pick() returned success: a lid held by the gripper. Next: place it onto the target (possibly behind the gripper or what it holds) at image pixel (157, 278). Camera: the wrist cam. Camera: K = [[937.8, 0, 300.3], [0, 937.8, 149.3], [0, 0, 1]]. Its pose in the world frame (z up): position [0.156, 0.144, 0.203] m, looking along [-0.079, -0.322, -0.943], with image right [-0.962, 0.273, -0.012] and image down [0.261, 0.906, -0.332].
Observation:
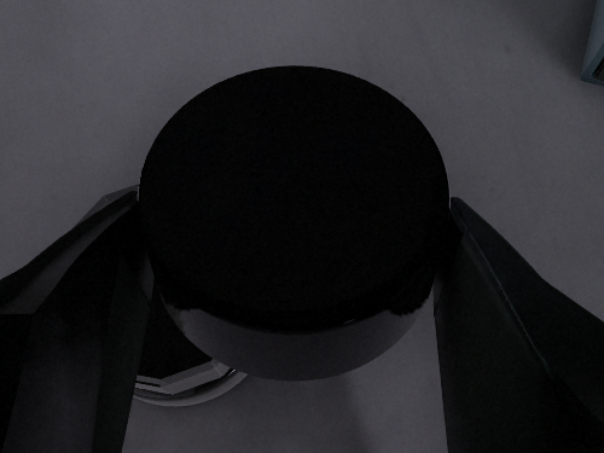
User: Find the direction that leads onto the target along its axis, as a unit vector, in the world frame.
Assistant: [0.00, 0.00, -1.00]
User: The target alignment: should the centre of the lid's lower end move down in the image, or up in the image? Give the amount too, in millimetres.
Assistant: 0.1 mm down
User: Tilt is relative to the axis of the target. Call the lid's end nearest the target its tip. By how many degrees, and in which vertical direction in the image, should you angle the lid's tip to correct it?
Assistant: 15° up
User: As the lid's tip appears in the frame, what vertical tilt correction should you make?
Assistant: Tip tilted up
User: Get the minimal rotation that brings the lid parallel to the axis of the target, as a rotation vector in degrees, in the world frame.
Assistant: [-14, 4, 0]
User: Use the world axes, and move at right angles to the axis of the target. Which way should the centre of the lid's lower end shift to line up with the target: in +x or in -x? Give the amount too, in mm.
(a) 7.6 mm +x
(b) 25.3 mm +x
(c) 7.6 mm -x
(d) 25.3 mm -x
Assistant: b
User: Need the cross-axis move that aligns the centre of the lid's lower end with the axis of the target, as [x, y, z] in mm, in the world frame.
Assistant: [25.3, -7.1, 0.0]
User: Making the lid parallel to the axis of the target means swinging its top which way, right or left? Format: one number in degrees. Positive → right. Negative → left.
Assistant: 0
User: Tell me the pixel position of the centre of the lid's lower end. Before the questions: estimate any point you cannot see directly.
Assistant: [294, 244]
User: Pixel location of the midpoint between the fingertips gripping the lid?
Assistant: [296, 185]
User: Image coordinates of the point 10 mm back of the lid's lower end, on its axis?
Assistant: [294, 212]
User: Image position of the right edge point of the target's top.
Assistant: [261, 278]
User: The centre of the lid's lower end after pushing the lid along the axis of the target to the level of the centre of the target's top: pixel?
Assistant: [297, 278]
